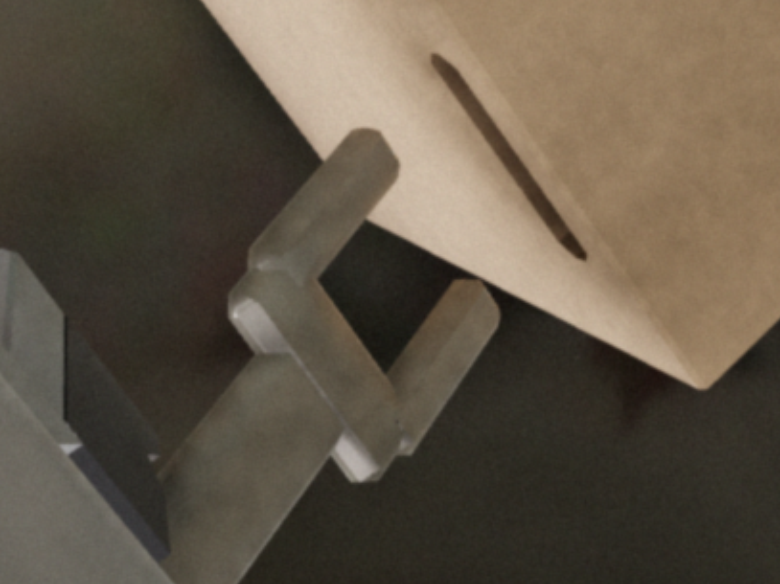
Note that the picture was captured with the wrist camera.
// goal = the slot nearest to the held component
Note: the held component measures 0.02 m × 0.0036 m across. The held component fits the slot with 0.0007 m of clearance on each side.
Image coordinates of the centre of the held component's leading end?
(433, 220)
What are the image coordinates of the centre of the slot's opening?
(509, 159)
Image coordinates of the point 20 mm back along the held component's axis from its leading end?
(291, 406)
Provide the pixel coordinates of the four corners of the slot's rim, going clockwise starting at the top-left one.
(422, 50), (447, 56), (595, 266), (566, 253)
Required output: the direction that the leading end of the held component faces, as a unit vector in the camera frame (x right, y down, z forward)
[0.48, -0.58, 0.66]
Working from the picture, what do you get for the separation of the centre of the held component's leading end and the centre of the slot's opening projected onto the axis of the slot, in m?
0.0077
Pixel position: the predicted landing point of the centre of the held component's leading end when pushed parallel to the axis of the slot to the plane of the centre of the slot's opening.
(506, 156)
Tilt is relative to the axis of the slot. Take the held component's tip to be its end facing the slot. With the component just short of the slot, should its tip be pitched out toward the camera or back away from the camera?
Out toward the camera
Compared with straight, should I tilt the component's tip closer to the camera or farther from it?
Closer to the camera.
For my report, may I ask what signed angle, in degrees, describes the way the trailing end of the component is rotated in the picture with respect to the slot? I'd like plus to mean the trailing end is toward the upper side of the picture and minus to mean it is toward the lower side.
-9°
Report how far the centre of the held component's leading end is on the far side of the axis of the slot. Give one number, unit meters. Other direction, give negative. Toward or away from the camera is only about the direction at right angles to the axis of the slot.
0.0003
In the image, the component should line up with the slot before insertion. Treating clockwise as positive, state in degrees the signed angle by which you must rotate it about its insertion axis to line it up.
-2°
